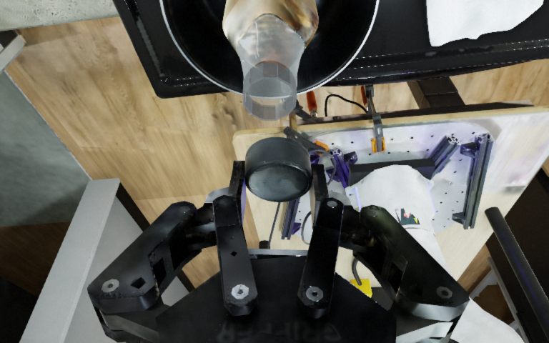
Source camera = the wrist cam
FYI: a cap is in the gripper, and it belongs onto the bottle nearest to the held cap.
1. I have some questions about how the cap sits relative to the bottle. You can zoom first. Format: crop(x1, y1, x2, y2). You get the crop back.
crop(170, 30, 330, 190)
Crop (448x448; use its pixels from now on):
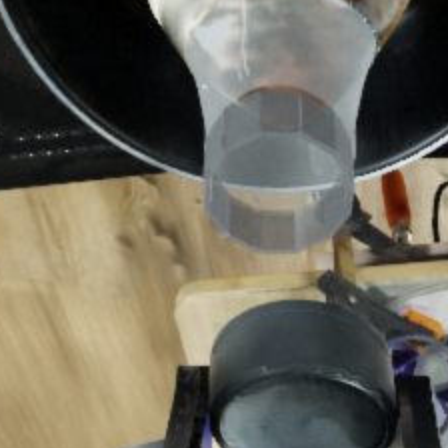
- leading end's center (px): (301, 361)
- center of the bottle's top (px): (278, 196)
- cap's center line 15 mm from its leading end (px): (302, 414)
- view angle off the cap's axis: 48 degrees
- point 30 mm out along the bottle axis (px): (279, 287)
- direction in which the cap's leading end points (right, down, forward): [-0.01, -0.76, 0.64]
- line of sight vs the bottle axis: 37 degrees
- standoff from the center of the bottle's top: 32 mm
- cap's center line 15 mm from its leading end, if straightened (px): (302, 414)
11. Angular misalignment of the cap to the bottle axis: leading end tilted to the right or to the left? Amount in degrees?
0 degrees
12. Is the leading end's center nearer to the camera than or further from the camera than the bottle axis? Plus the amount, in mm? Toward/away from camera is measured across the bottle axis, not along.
further, 20 mm
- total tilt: 1 degree
